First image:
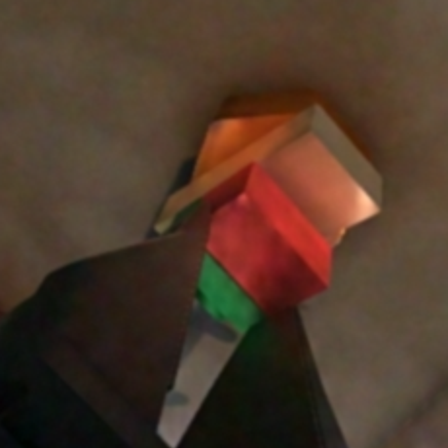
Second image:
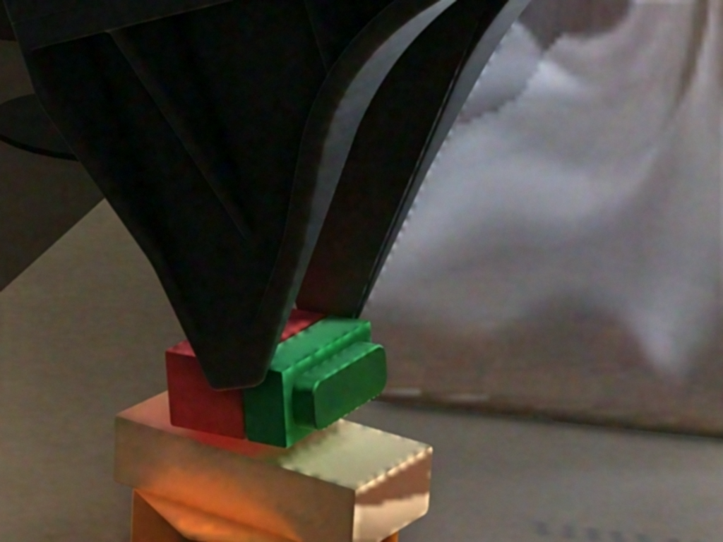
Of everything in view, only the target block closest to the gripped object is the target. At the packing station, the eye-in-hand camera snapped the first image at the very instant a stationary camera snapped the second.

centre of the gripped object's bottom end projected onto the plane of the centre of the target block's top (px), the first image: (256, 219)
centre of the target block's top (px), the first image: (259, 220)
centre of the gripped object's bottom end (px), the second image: (273, 410)
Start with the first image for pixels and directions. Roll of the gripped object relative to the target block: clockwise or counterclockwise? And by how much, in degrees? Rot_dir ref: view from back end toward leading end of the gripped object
0 deg
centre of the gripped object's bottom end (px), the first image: (253, 229)
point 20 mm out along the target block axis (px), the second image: (277, 334)
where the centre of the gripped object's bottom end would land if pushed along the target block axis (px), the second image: (272, 430)
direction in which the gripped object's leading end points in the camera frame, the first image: [0.21, -0.41, 0.89]
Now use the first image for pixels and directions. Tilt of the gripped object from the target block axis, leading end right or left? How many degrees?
left, 1 deg
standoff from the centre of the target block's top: 4.2 mm
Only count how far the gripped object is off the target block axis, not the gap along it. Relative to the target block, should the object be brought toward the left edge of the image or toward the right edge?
It should be brought toward the right edge.
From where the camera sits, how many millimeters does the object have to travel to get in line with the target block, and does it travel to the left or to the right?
0.9 mm, to the right
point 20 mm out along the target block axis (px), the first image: (244, 274)
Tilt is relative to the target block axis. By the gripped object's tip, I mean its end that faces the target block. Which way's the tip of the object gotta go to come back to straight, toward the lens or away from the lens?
Toward
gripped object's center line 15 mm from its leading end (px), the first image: (243, 265)
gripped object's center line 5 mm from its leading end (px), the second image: (271, 387)
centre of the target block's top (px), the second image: (272, 428)
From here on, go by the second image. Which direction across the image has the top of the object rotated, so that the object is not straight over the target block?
Left
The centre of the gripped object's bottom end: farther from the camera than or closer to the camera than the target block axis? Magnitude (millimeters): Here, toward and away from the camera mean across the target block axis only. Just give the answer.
closer, 0.9 mm
